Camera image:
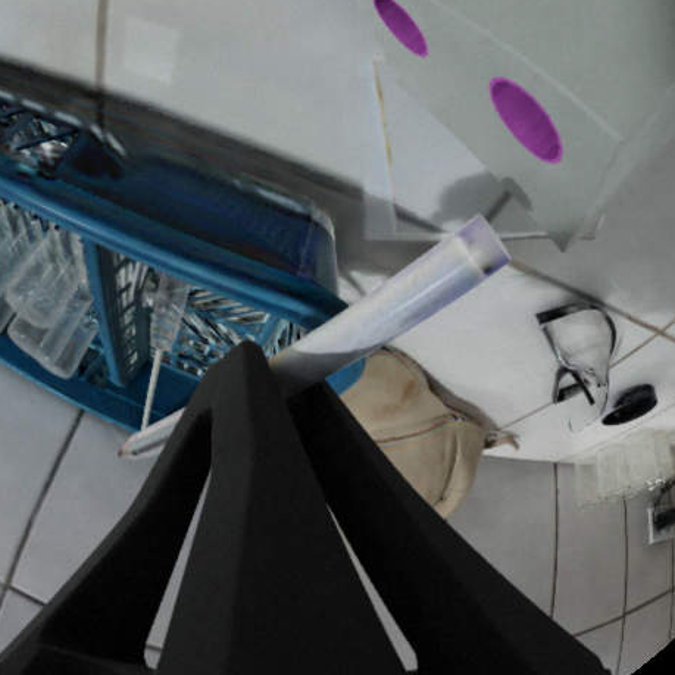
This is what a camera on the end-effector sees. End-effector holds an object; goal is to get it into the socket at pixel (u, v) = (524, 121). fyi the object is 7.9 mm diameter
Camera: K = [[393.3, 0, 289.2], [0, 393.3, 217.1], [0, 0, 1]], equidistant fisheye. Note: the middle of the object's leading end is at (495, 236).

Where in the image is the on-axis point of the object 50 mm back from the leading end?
(259, 388)

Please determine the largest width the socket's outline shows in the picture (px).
97 px

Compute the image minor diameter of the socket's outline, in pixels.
36 px

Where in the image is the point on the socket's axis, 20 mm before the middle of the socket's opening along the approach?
(409, 218)

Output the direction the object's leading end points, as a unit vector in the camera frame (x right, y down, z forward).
[0.66, -0.60, -0.45]

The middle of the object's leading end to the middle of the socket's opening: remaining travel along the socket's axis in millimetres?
12.0 mm

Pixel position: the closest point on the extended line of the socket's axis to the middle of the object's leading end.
(458, 178)

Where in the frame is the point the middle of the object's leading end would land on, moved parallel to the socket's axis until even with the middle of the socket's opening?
(557, 181)

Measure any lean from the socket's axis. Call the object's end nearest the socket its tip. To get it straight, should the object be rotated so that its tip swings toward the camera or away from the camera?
Away from the camera

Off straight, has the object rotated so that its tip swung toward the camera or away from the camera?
Toward the camera

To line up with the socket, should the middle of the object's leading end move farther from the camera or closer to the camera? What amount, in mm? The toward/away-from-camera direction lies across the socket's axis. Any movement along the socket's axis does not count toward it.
Closer, 4.8 mm

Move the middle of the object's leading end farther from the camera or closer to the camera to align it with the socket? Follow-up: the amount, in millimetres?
Closer, 4.8 mm
